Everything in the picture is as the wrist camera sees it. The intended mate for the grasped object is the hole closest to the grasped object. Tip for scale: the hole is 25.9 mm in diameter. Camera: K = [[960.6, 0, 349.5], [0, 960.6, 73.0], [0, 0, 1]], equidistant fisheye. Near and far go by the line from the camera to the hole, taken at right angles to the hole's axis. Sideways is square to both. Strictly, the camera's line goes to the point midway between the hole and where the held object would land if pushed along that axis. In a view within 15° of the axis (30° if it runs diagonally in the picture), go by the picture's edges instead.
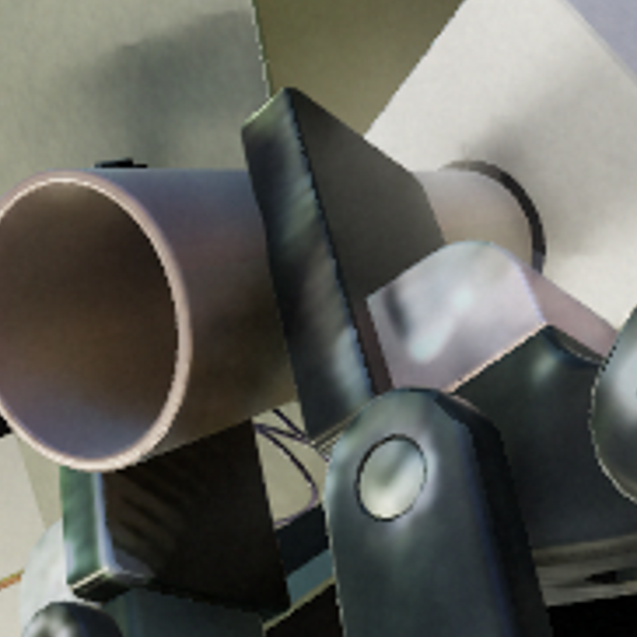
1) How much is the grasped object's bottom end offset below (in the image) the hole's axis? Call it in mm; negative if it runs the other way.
0.1
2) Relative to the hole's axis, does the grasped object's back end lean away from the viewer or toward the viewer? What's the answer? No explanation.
toward
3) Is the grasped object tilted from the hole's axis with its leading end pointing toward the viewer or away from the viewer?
away
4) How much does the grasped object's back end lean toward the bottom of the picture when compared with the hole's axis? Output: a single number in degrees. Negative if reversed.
-5
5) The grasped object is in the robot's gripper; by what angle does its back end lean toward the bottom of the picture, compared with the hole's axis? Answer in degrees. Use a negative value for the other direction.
-5
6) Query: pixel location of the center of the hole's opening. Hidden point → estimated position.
(477, 236)
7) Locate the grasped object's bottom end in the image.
(458, 246)
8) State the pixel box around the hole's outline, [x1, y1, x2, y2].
[414, 159, 545, 310]
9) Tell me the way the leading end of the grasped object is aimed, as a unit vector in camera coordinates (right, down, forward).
[0.44, 0.09, 0.89]
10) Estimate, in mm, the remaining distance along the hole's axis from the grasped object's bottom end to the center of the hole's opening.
4.9 mm
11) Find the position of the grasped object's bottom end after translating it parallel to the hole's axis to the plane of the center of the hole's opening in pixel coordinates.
(476, 237)
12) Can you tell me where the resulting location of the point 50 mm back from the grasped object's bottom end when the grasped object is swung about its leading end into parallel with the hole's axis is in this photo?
(221, 359)
